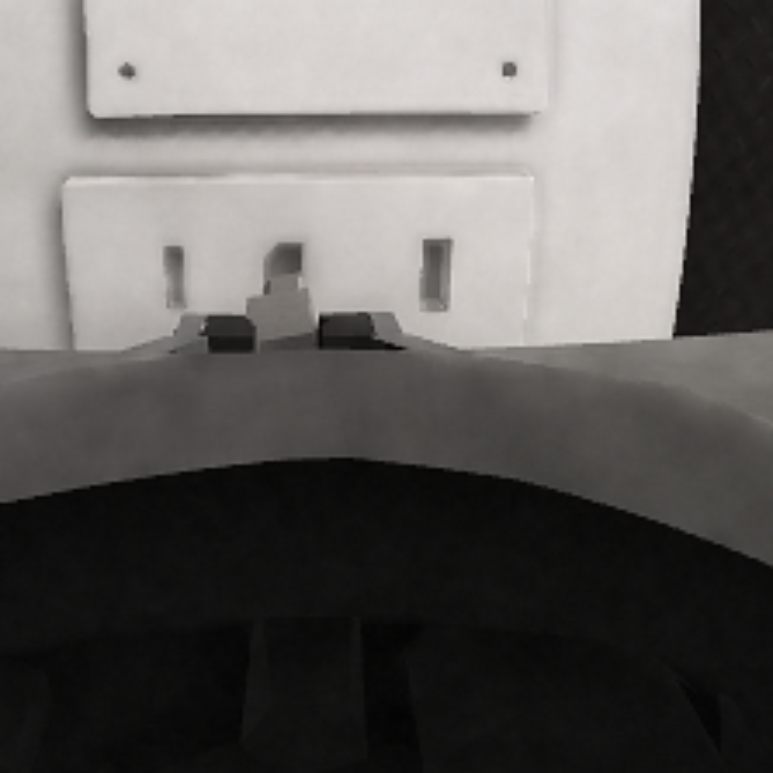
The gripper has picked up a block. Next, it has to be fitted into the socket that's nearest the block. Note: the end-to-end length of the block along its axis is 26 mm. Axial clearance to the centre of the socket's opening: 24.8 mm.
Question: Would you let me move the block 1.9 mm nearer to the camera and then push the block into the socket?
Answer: Not yet. That move goes the wrong way. Tilt the block's tail end 12.2° nearer to the camera, pivoting on its leading end. Move the block 1.9 mm further from the camera. Then slide it straight in.
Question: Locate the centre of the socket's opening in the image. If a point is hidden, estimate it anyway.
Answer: [284, 280]
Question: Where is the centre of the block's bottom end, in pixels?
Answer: [287, 308]
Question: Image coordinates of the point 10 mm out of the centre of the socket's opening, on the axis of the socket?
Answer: [285, 293]
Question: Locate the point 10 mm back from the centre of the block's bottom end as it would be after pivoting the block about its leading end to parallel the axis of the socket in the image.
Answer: [289, 325]
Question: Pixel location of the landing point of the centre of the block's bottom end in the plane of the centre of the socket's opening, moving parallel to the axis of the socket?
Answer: [284, 272]
